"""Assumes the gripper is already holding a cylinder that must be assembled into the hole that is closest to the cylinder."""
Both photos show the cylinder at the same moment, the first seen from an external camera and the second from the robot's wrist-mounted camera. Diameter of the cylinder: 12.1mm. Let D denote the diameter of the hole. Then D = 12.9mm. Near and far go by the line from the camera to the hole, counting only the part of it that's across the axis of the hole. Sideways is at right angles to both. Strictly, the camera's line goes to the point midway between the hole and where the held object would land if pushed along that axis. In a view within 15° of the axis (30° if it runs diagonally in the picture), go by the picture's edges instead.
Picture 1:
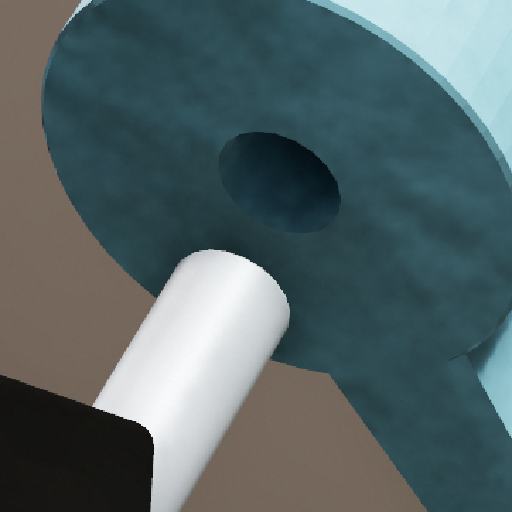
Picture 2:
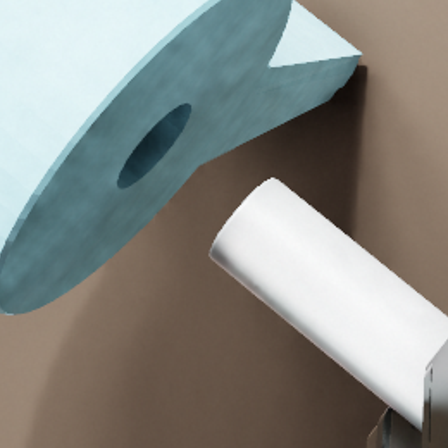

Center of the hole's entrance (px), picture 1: (279, 183)
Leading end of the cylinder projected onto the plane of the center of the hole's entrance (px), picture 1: (285, 209)
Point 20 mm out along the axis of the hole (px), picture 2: (284, 252)
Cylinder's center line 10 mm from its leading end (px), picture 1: (191, 365)
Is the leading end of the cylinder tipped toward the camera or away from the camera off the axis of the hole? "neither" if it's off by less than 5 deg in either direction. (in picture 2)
neither
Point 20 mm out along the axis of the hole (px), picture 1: (196, 319)
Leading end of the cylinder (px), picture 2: (241, 216)
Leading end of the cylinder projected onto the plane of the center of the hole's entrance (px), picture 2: (160, 150)
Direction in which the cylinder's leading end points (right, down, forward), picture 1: [0.37, -0.65, 0.67]
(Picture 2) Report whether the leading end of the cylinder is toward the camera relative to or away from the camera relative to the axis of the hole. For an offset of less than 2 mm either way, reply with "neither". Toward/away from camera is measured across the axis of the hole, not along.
Away
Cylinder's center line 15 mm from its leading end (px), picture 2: (338, 295)
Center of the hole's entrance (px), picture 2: (154, 146)
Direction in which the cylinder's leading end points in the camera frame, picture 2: [-0.78, -0.61, 0.14]
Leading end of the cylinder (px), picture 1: (232, 295)
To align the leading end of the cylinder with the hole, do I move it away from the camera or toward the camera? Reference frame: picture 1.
Toward
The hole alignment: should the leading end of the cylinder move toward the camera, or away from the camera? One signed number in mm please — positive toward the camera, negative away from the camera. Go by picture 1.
2.9
